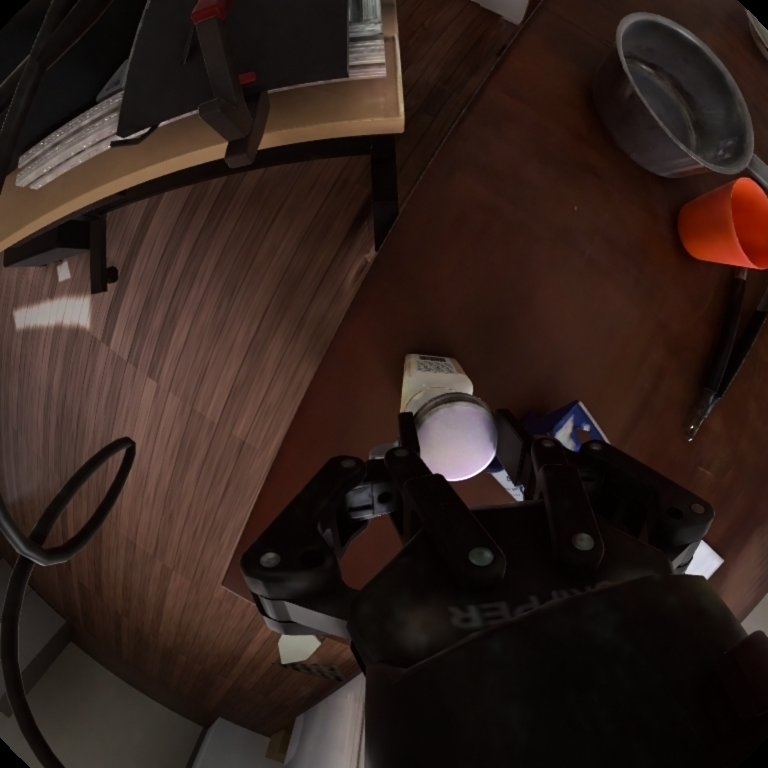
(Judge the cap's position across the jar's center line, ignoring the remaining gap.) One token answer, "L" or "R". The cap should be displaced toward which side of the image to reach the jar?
L
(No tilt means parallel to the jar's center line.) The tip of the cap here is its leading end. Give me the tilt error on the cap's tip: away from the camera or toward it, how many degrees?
Toward the camera, 6°
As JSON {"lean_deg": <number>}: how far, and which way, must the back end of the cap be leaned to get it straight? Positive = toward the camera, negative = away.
{"lean_deg": 6}
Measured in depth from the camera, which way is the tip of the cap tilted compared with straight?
Toward the camera
